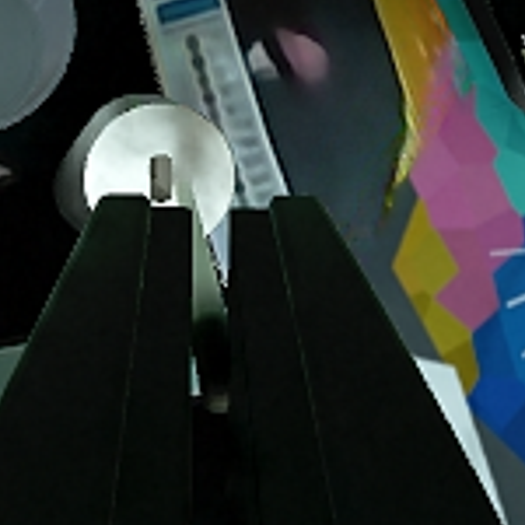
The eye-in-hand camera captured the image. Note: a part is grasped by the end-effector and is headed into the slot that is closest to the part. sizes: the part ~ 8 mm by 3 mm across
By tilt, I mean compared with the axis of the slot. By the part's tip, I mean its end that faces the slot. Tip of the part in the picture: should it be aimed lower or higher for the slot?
higher

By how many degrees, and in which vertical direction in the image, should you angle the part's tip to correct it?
3° up

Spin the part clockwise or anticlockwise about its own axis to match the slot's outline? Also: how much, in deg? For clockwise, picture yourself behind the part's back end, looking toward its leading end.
clockwise, 10°

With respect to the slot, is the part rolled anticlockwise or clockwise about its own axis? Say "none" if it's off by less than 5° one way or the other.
anticlockwise

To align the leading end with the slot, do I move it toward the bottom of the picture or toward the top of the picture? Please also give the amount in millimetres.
up, 3.3 mm

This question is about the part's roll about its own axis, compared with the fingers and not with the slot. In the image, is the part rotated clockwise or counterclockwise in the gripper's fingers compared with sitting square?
counterclockwise

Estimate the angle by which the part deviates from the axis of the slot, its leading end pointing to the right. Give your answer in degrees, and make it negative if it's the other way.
+7

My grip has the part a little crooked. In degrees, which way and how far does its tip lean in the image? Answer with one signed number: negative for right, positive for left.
-7°

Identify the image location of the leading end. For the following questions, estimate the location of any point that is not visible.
(185, 201)

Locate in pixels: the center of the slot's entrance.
(160, 178)

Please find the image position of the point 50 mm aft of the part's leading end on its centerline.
(193, 242)

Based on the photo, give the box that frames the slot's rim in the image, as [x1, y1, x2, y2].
[149, 154, 172, 202]

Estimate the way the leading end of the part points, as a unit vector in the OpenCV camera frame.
[0.01, -0.25, 0.97]

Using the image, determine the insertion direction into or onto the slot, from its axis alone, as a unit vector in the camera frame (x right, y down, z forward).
[-0.11, -0.30, 0.95]

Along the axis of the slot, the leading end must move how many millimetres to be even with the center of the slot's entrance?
Unclear from nearly end-on: probably 3 to 22 mm. A look from the side would settle it.
